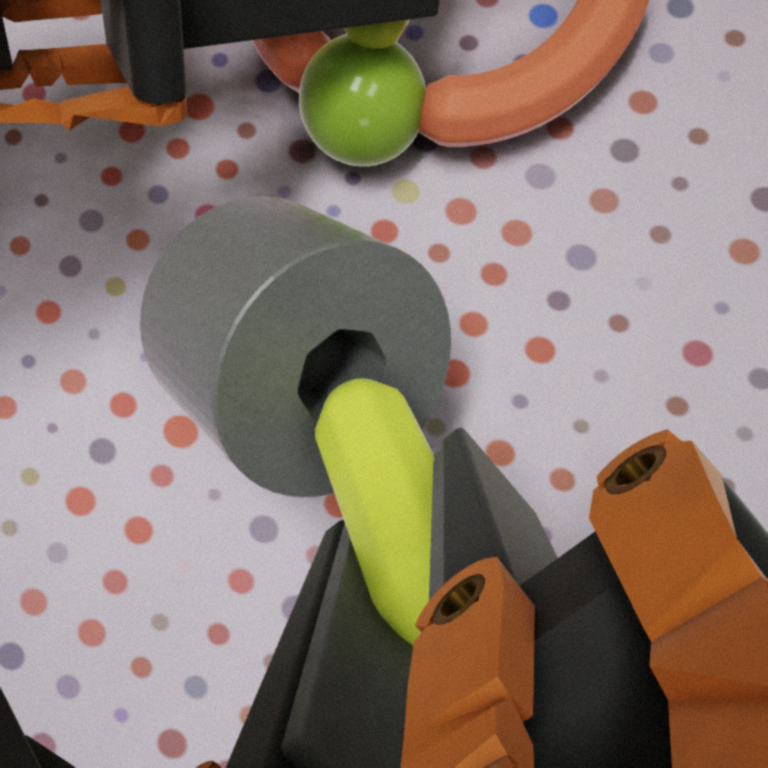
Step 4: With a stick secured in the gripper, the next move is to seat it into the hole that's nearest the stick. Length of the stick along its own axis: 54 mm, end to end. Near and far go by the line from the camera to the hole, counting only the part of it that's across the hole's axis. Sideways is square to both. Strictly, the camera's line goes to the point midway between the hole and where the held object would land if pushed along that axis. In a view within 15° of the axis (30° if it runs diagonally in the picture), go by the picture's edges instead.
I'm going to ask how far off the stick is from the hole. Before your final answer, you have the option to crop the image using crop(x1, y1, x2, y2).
crop(180, 210, 580, 610)
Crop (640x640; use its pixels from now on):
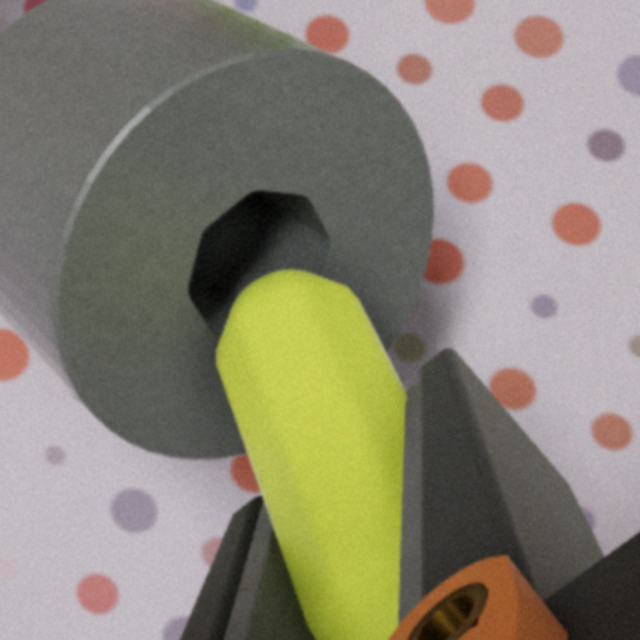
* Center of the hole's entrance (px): (261, 266)
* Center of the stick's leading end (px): (280, 309)
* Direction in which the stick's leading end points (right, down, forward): [-0.28, -0.59, 0.76]
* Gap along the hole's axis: 2.9 mm
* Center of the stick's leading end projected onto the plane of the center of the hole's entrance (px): (267, 300)
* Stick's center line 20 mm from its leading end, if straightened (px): (375, 380)

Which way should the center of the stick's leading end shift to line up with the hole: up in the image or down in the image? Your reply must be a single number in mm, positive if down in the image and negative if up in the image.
-2.8

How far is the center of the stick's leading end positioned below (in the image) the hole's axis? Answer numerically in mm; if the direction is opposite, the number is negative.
+2.8

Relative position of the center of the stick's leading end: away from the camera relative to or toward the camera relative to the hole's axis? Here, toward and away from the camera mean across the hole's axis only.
Away

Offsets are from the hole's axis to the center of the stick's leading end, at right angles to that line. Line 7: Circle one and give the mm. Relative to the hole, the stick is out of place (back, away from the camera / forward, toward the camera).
Back, away from the camera, 3.9 mm

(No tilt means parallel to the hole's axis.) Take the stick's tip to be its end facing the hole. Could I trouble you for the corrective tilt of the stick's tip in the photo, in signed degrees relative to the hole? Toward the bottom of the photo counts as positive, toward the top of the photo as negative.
+19°

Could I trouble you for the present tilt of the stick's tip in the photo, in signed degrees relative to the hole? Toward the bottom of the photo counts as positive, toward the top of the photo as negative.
-19°

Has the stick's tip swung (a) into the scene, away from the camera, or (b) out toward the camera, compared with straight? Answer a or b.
a

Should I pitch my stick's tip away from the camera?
No.
